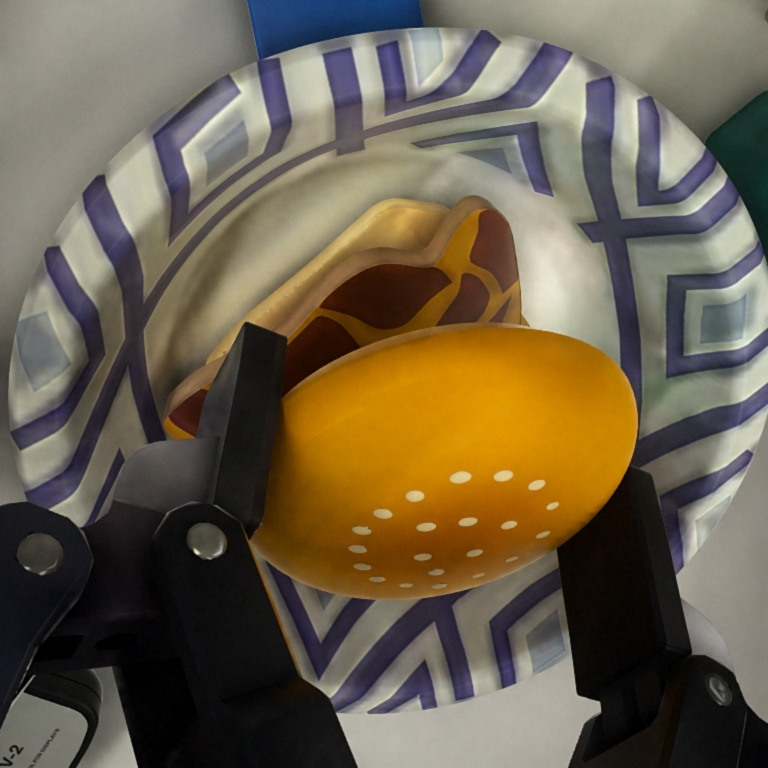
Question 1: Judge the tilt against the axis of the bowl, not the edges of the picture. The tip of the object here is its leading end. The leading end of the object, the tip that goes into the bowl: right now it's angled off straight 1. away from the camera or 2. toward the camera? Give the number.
2

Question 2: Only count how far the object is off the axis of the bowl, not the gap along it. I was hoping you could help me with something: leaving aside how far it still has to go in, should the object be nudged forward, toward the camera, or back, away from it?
back
